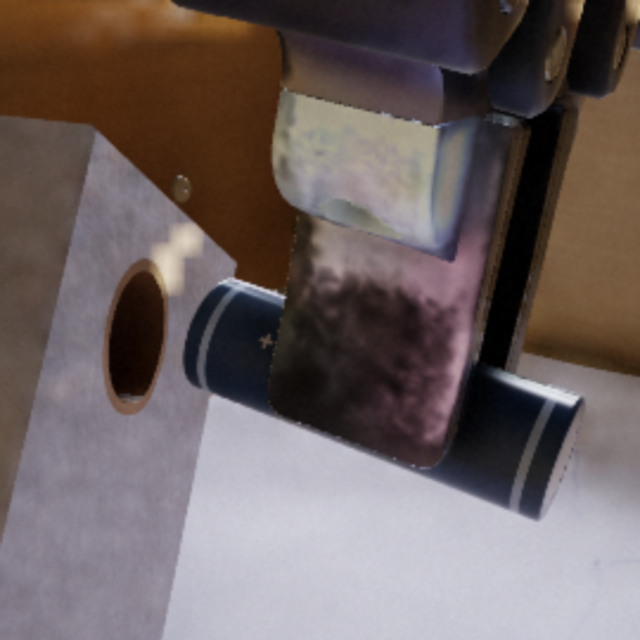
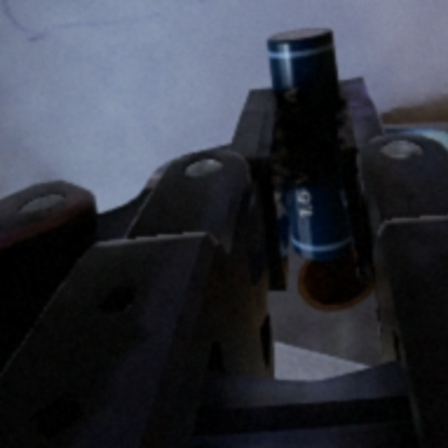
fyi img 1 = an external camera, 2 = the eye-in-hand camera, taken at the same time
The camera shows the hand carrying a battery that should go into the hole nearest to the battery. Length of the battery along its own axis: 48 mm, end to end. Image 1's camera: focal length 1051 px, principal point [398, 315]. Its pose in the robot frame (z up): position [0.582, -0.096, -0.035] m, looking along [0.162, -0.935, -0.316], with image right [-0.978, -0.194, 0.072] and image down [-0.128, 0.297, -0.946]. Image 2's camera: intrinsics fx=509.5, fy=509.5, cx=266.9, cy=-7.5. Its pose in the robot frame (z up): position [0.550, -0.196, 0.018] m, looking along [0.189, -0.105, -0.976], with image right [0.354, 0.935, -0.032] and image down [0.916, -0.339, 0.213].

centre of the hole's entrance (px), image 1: [138, 338]
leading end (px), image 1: [207, 330]
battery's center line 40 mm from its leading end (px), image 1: [498, 439]
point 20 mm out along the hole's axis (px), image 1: [287, 359]
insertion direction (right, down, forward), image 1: [-0.98, -0.13, 0.16]
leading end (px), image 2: [324, 246]
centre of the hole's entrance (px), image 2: [338, 272]
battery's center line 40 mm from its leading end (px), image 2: [301, 69]
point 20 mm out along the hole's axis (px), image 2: [308, 198]
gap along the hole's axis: 9.2 mm
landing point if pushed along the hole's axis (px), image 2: [338, 280]
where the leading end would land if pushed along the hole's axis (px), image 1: [139, 321]
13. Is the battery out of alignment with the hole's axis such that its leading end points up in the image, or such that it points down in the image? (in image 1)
up
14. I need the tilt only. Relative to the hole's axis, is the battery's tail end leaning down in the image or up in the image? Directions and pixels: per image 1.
down
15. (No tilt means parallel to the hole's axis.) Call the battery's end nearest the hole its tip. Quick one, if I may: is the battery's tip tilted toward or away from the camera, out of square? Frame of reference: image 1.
Away
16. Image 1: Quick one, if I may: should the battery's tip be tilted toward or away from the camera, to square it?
Toward
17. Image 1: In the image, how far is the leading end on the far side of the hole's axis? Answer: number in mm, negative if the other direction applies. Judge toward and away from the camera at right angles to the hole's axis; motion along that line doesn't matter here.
-0.5
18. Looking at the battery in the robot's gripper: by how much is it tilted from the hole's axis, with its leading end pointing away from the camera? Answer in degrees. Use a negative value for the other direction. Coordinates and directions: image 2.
-5
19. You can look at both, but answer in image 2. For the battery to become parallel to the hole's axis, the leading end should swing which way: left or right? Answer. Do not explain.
right
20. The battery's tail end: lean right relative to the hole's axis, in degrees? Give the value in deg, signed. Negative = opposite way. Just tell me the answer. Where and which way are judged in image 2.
14
